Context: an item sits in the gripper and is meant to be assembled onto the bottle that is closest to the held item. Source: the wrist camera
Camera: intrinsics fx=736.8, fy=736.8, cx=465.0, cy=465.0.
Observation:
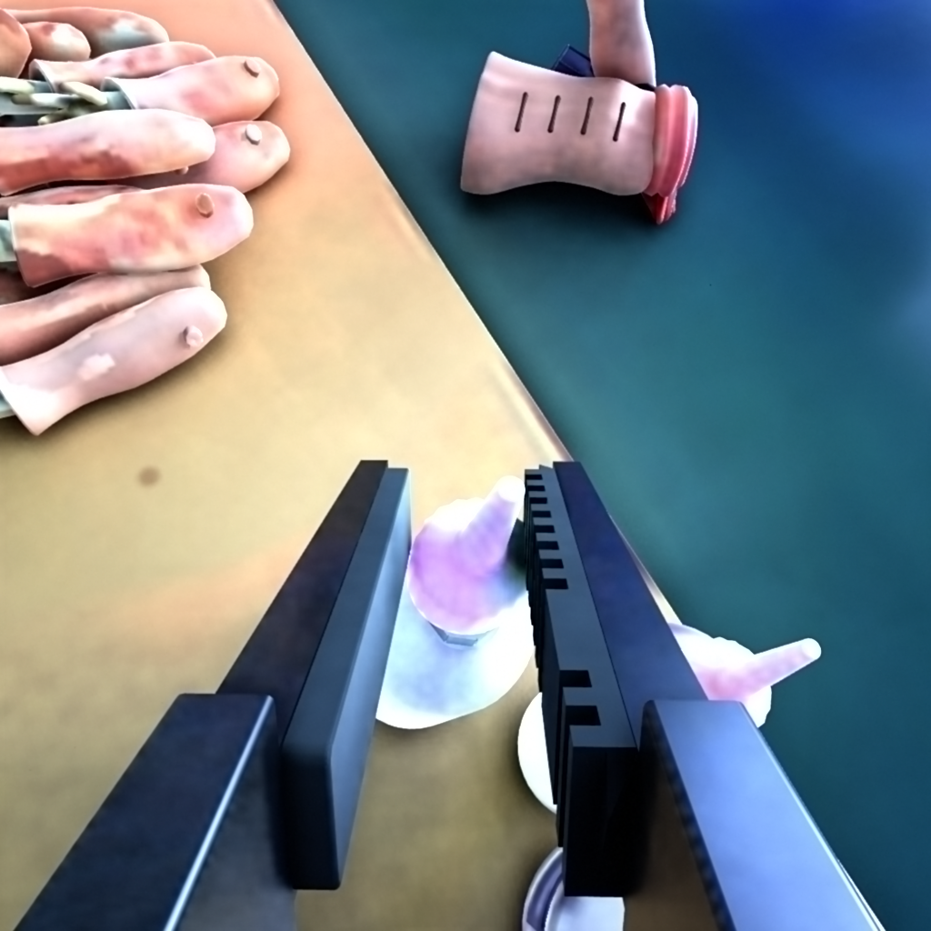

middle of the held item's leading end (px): [464, 576]
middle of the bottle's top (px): [466, 602]
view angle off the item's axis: 16 degrees
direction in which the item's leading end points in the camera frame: [-0.12, 0.39, 0.91]
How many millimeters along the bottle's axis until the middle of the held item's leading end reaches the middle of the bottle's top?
Can't tell exactly from nearly end-on: probably 18 to 31 mm. A side view would settle it.
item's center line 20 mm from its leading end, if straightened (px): [482, 531]
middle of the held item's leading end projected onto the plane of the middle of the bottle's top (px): [450, 611]
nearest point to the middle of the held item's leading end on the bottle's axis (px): [483, 565]
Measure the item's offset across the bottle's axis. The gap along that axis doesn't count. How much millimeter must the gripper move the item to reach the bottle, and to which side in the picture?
2.6 mm to the right
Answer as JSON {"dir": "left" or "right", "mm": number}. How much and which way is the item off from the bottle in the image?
{"dir": "left", "mm": 2.6}
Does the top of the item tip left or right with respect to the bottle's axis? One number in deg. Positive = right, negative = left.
+1
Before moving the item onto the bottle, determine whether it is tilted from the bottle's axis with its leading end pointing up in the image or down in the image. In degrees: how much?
1 degree up
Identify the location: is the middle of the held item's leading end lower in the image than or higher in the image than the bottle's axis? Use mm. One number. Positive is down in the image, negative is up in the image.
+1.6
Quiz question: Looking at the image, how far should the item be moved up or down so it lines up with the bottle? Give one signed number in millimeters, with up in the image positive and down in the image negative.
+1.6 mm
